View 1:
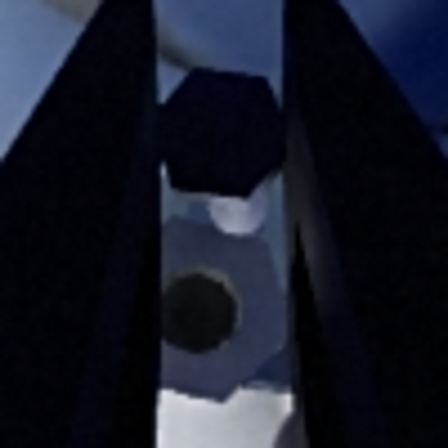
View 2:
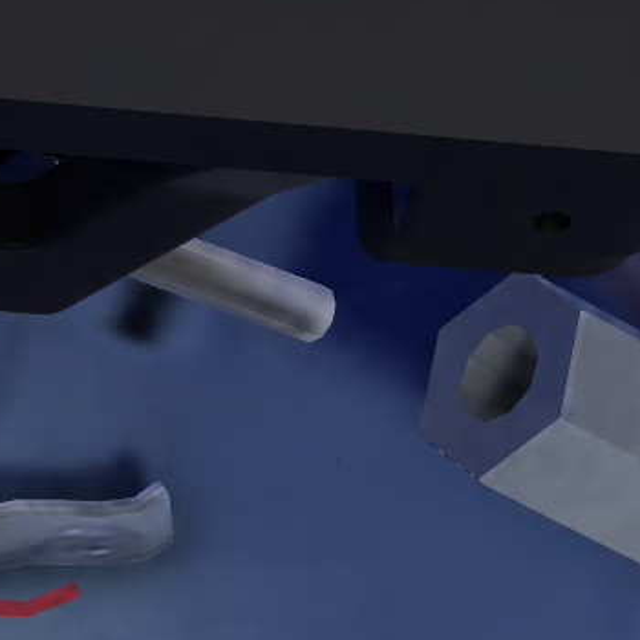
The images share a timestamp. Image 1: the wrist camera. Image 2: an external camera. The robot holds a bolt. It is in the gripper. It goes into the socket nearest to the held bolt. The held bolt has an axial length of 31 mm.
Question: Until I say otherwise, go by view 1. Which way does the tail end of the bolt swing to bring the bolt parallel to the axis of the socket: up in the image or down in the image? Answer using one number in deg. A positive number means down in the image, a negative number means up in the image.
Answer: 5
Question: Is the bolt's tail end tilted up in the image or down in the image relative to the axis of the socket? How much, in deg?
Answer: up, 5 deg
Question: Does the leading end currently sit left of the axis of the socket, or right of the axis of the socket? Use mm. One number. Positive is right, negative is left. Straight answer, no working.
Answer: 3.7
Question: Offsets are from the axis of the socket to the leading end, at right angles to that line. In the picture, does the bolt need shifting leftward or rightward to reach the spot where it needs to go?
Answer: It needs shifting leftward.
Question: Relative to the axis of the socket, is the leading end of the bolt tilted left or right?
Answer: right
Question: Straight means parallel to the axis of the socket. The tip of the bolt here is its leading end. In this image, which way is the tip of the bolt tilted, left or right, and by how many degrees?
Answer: Right, 4 degrees
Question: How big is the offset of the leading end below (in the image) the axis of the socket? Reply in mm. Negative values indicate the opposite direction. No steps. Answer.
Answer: -8.4
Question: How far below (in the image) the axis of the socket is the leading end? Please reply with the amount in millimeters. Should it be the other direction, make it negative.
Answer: -8.4
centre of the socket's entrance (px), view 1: [196, 309]
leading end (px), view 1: [238, 208]
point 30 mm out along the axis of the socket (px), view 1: [195, 298]
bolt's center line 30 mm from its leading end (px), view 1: [220, 135]
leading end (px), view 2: [315, 313]
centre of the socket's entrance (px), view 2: [498, 372]
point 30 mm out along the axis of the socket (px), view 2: [239, 237]
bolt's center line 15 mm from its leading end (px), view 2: [174, 261]
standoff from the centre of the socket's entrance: 12.6 mm
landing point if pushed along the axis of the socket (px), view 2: [421, 368]
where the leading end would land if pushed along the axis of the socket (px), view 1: [235, 219]
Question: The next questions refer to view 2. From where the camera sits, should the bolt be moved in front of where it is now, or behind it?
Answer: in front
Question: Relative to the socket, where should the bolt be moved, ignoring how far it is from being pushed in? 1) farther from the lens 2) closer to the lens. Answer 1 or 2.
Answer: 2
